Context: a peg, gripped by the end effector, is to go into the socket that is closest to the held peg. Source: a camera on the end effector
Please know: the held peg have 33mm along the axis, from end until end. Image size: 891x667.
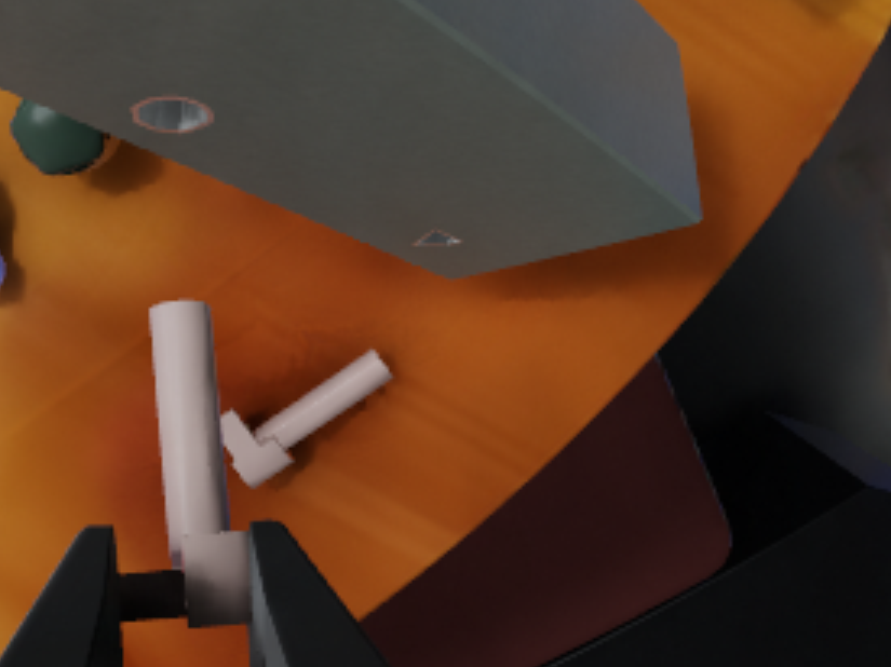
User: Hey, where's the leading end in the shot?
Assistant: [179, 308]
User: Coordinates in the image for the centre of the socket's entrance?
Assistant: [171, 115]
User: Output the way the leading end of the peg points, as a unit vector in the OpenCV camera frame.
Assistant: [-0.08, -0.95, 0.32]
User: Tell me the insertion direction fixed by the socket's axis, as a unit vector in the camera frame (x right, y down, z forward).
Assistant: [0.05, -0.94, 0.33]
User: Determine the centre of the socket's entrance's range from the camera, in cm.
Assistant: 12.6 cm
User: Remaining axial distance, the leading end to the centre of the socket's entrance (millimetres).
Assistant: 23.1 mm
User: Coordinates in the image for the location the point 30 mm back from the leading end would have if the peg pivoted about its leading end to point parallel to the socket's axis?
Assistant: [164, 601]
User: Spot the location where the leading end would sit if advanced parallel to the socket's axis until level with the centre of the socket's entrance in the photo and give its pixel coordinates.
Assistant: [189, 107]
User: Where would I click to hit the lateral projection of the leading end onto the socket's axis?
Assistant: [161, 313]
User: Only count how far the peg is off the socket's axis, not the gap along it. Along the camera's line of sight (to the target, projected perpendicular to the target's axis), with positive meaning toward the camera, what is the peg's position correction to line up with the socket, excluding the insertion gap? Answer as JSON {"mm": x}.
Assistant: {"mm": -2.4}
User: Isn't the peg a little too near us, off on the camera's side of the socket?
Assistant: Yes
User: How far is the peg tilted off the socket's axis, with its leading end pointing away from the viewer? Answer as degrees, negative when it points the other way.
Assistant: -1
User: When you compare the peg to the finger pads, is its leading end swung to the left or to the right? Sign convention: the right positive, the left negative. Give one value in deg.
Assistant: -3
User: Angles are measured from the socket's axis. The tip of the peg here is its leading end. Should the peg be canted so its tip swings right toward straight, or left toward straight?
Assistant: Right
